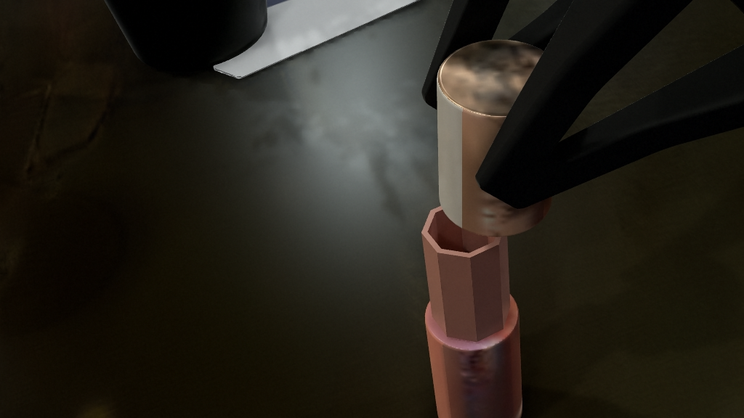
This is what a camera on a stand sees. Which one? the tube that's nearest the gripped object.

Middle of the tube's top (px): (463, 226)
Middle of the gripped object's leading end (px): (495, 197)
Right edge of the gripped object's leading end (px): (551, 195)
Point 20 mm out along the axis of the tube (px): (458, 165)
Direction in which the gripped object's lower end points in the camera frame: [0.06, 0.70, 0.71]
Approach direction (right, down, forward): [0.12, 0.72, 0.68]

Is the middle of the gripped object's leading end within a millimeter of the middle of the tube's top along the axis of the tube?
No
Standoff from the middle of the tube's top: 12.9 mm
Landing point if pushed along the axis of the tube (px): (497, 236)
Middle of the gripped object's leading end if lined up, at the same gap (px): (460, 188)
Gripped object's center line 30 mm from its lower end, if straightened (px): (489, 94)

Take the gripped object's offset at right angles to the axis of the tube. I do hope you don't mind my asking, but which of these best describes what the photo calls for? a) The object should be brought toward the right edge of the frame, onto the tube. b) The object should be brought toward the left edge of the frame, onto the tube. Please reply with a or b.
b

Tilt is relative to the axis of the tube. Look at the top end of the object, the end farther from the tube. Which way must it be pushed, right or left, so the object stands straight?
Left

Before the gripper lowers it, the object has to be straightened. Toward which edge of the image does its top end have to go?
Left

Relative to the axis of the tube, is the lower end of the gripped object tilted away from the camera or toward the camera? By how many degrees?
Away, 2°

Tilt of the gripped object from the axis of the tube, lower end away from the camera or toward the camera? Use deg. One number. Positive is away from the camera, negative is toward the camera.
2

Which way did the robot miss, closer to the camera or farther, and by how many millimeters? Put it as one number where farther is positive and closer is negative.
-4.0 mm
